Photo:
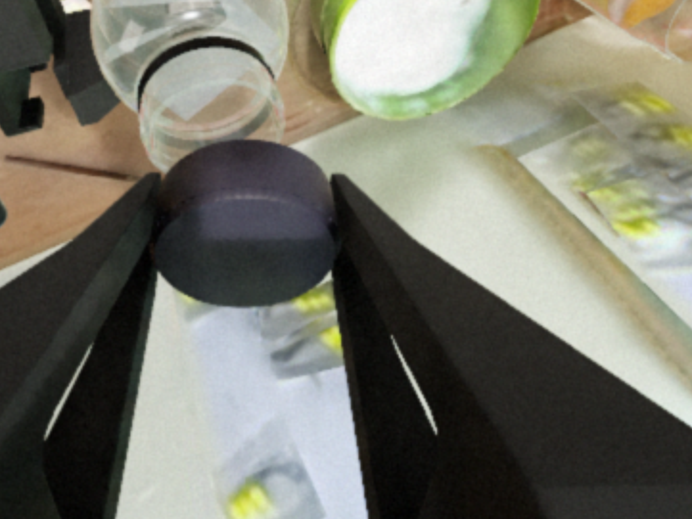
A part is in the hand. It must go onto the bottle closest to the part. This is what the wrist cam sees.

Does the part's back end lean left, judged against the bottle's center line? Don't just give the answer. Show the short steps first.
Leading end at [245, 203]
10 mm back along its center line: [245, 241]
If it were straight, that would be at [255, 241]
The difference has a component of 9.5 px left
At about 4.87 px/mm, that's 9.5 / 4.87 = 2.0 mm
Its back end leans asin(2.0 / 10) = 12° that way, so its leading end points right
=> Yes

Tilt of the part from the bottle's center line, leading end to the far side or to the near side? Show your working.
If it were straight, the part would be seen about 54° from end-on
It's seen about 50° from end-on
Its back end leans 54 - 50 = 4° to the near side, so its leading end points to the far side
=> Far side

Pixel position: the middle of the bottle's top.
[216, 135]

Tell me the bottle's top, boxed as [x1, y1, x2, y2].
[144, 79, 285, 182]

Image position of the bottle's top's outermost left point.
[145, 152]

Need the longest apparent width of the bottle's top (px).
143 px

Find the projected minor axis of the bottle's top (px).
99 px

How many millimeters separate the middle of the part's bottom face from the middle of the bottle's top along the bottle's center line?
22.6 mm

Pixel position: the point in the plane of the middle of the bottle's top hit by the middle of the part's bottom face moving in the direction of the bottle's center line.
[228, 132]
